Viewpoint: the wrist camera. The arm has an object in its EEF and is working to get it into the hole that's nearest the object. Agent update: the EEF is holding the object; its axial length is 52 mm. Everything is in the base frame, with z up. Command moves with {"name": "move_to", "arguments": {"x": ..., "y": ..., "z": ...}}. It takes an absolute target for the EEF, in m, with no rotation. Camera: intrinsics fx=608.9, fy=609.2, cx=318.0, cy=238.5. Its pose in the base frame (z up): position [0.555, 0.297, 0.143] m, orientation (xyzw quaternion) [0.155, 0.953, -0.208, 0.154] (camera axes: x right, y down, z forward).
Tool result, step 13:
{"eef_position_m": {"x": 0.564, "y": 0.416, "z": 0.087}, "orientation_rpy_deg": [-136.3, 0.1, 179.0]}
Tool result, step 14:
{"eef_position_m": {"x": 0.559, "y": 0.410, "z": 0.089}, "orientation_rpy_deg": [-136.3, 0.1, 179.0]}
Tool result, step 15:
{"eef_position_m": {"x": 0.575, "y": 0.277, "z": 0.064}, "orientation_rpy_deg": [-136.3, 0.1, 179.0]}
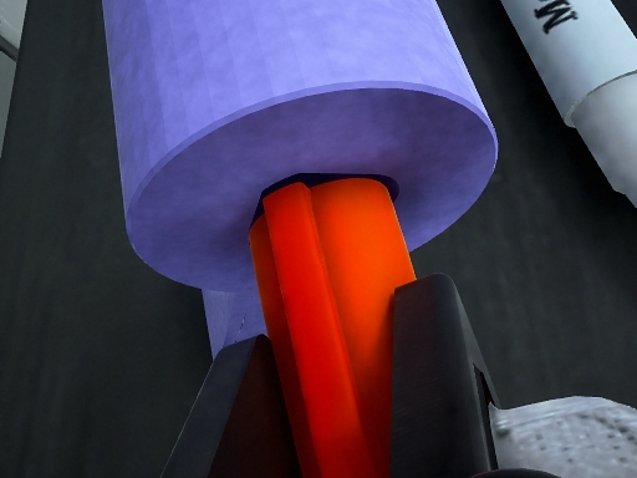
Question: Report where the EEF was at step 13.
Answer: {"x": 0.564, "y": 0.416, "z": 0.087}
